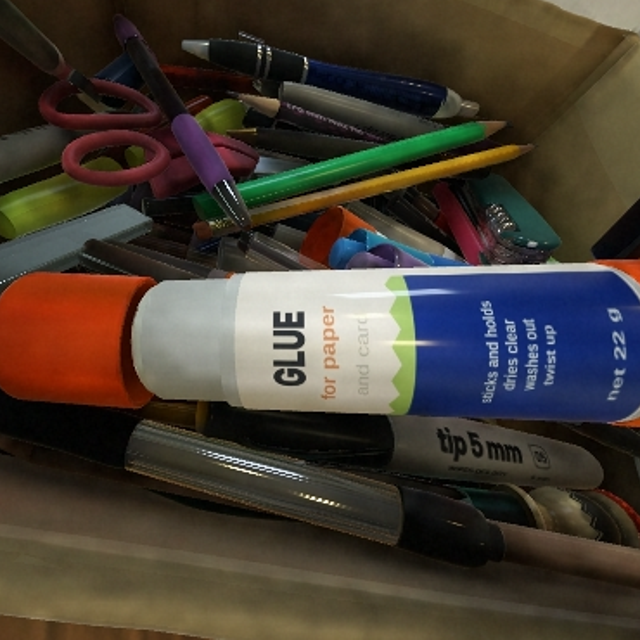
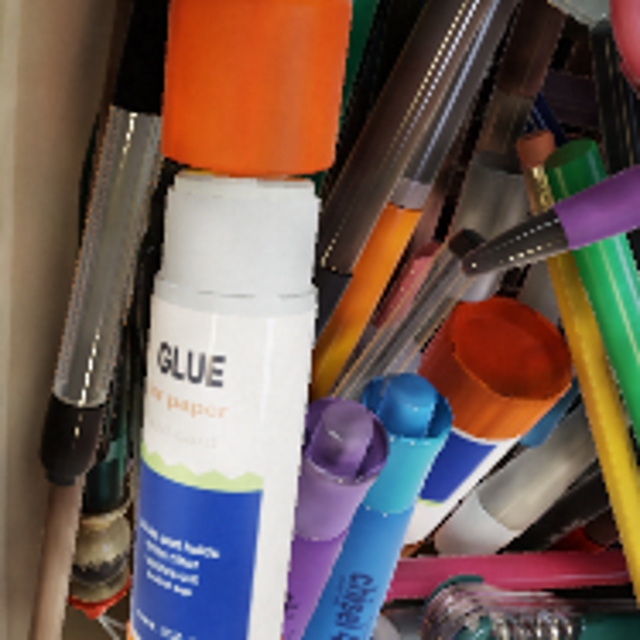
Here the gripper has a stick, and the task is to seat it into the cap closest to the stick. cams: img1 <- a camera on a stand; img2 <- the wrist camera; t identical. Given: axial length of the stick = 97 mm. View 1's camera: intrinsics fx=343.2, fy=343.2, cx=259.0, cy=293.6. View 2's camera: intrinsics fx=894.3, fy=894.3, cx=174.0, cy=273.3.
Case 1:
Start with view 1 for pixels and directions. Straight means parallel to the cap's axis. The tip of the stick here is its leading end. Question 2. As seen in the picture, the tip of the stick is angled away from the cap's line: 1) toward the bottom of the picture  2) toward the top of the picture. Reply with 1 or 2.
1

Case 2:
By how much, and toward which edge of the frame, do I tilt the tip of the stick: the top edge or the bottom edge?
3.0° toward the top edge

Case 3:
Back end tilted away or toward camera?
toward

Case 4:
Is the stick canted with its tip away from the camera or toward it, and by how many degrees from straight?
Tip away from the camera, 7.2°

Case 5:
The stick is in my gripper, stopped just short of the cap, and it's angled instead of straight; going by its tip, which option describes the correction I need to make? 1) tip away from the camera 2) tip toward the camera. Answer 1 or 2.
2
